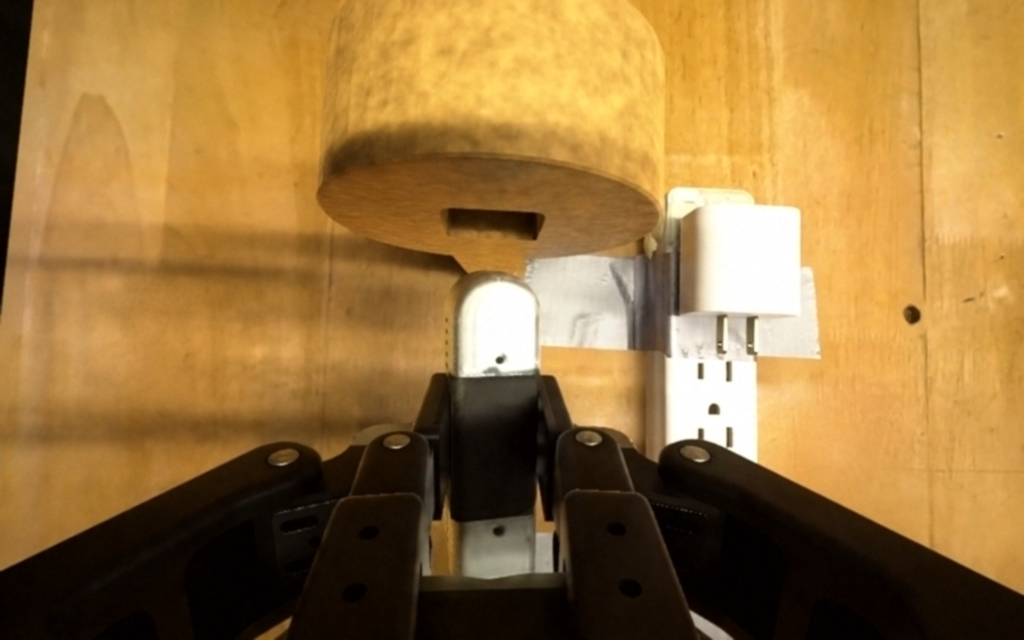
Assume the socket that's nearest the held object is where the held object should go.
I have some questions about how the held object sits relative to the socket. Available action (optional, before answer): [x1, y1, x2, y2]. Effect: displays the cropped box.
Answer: [50, 0, 670, 620]
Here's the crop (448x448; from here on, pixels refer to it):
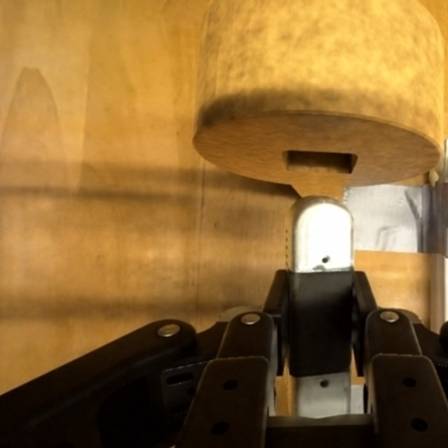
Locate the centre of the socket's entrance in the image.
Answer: (319, 163)
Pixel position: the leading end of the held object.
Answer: (318, 195)
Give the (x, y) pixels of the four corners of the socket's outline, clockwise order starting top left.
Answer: (279, 149), (360, 153), (351, 174), (286, 171)
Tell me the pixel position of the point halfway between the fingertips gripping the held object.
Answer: (319, 293)
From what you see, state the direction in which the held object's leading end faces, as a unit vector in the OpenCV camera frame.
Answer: [0.01, -0.99, -0.11]
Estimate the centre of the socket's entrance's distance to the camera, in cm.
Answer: 13.0 cm
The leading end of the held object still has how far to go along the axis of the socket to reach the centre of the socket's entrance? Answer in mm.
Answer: 14 mm
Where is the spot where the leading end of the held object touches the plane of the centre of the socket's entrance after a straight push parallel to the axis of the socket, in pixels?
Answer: (320, 159)
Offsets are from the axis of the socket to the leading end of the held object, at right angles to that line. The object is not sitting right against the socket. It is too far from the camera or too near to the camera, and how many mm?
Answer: Too near to the camera, by 5 mm.
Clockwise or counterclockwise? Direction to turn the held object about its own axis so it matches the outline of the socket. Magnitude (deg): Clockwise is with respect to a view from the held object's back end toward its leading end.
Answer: Counterclockwise, 9.9 deg
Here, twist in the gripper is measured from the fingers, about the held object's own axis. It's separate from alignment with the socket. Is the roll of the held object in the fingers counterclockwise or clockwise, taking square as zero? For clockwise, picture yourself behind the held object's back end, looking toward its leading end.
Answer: Clockwise
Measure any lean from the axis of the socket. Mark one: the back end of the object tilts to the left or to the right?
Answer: right
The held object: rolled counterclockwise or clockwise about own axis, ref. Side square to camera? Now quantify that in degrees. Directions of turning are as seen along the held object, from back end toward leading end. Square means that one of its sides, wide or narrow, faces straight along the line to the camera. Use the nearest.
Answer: Clockwise, 10.2 deg
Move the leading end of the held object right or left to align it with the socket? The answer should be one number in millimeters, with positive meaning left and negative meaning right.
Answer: 0
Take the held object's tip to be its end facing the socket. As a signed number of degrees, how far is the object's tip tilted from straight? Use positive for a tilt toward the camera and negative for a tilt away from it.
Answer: +10.6°
